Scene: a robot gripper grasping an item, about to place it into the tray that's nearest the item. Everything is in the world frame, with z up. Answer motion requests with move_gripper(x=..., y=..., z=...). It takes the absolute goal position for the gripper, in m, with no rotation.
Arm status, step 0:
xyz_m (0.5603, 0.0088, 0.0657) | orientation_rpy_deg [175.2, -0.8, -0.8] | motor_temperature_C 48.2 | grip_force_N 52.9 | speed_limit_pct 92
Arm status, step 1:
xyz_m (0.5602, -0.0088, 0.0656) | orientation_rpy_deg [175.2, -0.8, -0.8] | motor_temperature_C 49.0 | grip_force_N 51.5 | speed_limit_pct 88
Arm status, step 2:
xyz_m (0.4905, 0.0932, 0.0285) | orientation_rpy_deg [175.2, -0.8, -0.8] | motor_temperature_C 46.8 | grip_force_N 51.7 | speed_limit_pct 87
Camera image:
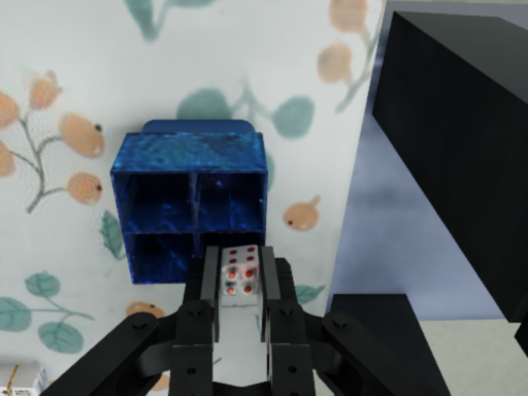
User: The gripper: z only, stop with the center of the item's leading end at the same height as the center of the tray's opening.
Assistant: move_gripper(x=0.4905, y=0.0932, z=0.0259)
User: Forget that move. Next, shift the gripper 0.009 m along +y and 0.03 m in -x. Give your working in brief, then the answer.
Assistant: Now at (0.4905, 0.0932, 0.0285)
Move by (-0.0300, 0.0090, 0.0000)
x: 0.4905 - 0.0300 = 0.4605
y: 0.0932 + 0.0090 = 0.1022
z: 0.0285 + 0.0000 = 0.0285
Answer: move_gripper(x=0.4605, y=0.1022, z=0.0285)
